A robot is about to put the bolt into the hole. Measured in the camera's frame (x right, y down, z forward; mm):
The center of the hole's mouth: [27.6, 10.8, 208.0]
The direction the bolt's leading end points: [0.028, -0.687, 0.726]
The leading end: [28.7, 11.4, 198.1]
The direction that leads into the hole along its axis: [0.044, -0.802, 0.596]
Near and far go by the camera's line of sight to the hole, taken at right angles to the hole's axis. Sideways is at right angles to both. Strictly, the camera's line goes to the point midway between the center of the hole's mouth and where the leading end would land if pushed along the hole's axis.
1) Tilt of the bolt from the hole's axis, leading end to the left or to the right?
Left

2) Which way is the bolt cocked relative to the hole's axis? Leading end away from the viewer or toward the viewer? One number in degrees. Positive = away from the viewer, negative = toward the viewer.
10

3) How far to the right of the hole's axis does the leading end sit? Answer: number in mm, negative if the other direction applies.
2

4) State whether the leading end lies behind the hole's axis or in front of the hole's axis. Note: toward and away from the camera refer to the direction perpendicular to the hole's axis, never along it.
In front
